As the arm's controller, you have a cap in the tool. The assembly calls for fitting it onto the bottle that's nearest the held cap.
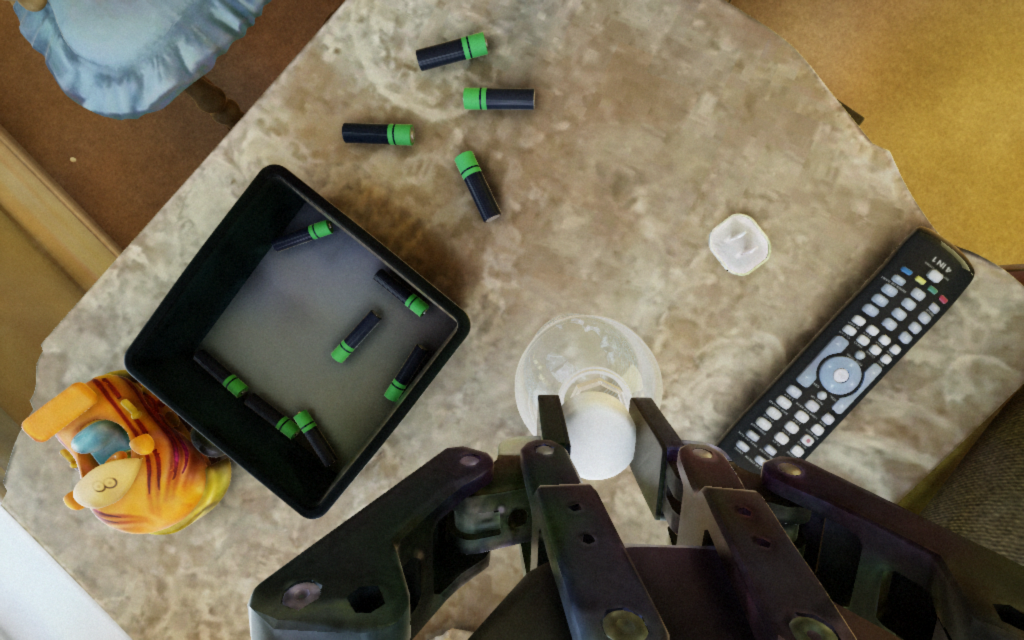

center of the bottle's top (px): (598, 412)
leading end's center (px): (591, 429)
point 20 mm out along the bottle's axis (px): (605, 426)
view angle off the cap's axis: 25°
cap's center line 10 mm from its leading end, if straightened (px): (594, 437)
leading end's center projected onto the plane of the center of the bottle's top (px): (590, 425)
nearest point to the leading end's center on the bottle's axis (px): (600, 415)
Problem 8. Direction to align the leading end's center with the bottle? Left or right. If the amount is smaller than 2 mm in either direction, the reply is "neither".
right
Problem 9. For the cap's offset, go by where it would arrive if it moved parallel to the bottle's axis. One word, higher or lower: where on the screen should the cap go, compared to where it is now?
higher
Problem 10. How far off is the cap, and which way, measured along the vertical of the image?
5 mm toward the bottom
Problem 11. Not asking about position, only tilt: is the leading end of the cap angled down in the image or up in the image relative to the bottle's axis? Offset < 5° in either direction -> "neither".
up
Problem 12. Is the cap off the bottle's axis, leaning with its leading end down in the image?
no
